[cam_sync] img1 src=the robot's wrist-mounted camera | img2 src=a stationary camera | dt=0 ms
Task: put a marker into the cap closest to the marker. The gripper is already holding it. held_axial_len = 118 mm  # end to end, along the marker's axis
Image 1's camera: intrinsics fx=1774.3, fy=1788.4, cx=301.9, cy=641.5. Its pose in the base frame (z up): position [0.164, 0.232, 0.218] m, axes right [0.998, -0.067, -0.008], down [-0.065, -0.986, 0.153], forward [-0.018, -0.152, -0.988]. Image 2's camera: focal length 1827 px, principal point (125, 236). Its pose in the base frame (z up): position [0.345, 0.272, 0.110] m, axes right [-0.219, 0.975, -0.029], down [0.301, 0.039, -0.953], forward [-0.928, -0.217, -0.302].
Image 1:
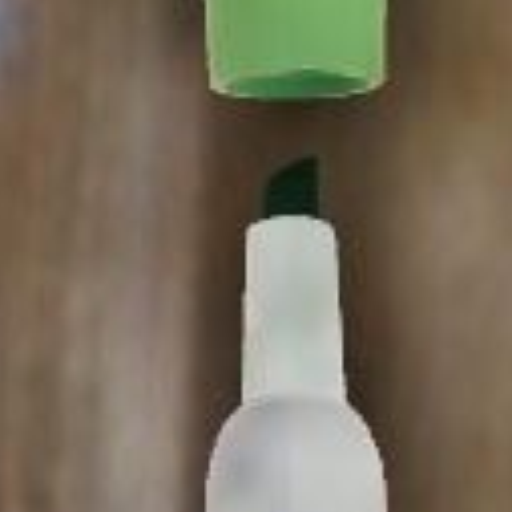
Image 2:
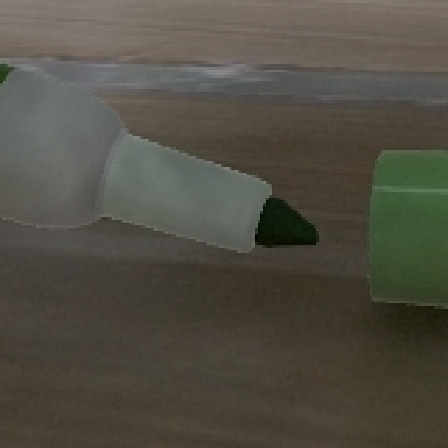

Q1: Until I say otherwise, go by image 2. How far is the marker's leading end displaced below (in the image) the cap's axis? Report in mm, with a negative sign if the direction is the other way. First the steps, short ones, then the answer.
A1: Leading end at (319, 238), cap at (378, 225)
Gap along the axis ≈ 6.0 mm
Pushed straight in, it lands at (377, 241)
Its miss has a component of 15.9 px toward the bottom of the picture
Scale that way ≈ 9.61 px/mm
Offset = 15.9 / 9.61 = 1.7 mm
Final answer: 1.7
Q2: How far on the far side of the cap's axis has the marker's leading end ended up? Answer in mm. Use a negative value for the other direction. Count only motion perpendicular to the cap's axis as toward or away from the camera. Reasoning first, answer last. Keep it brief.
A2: Image 2: leading end at (319, 238), cap at (378, 225)
Image 1: leading end at (299, 157), cap at (297, 85)
Let g be the gap along the axis, d the offset away from image 2's camera, and s the offset downward in image 2
s ≈ 1.7 mm
In image 2 it looks 5.9 mm out along the axis: 0.99 g - 0.12 d = 5.9
In image 1 it looks 0.0 mm across the axis (right is positive): -0.95 d + 0.31 s = 0.0
Solving: g = 6.0 mm, d = 0.6 mm
Final answer: 0.6
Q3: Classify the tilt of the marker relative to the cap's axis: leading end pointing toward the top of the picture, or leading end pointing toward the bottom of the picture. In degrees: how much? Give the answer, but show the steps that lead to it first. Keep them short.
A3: Leading end at (319, 238)
30 mm back along its center line: (51, 157)
If it were straight, that would be at (45, 222)
The difference has a component of 65.5 px toward the top of the picture
At about 9.21 px/mm, that's 65.5 / 9.21 = 7.1 mm
Its back end leans asin(7.1 / 30) = 14° that way, so its leading end points toward the bottom of the picture
Final answer: 14 deg down
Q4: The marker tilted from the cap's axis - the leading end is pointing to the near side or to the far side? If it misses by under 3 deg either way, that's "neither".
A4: far side
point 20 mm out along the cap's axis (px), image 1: (302, 313)
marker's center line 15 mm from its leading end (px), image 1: (302, 319)
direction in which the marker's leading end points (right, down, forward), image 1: [-0.02, -0.99, 0.10]
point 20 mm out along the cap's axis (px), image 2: (189, 215)
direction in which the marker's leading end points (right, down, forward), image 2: [0.94, 0.29, -0.17]
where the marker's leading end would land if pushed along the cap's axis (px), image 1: (297, 88)
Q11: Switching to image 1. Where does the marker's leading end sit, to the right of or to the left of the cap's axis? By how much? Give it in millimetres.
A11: 0.0 mm
